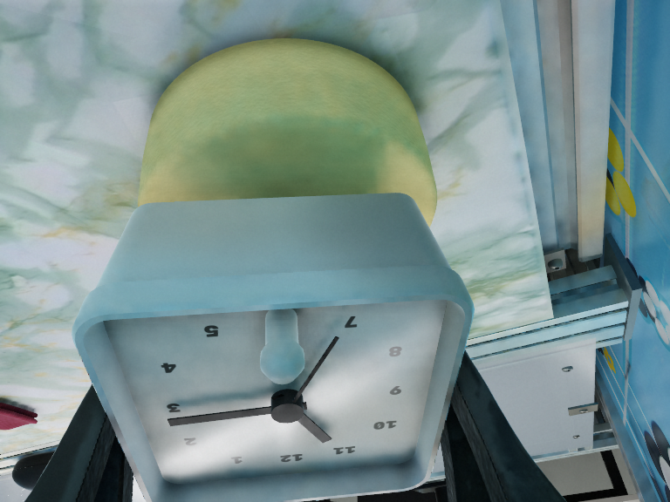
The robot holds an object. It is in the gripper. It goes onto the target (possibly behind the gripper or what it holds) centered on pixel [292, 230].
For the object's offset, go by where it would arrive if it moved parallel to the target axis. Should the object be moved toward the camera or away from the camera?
away from the camera
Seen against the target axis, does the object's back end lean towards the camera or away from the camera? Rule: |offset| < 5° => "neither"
Towards
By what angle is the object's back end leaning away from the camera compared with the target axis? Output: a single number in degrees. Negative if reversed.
-19
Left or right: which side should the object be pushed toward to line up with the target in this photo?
right
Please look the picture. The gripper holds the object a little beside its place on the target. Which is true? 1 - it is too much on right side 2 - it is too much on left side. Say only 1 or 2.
2
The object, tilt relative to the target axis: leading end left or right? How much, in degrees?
0°
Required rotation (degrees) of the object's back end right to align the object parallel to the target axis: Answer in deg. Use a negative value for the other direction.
0
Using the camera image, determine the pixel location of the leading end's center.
(283, 301)
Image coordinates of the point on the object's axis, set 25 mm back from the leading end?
(285, 365)
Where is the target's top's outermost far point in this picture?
(295, 298)
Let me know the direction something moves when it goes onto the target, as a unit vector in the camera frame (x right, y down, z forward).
[-0.10, -0.83, 0.54]
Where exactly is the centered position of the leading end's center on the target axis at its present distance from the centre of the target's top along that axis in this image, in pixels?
(297, 305)
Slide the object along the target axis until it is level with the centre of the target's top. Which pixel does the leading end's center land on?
(280, 225)
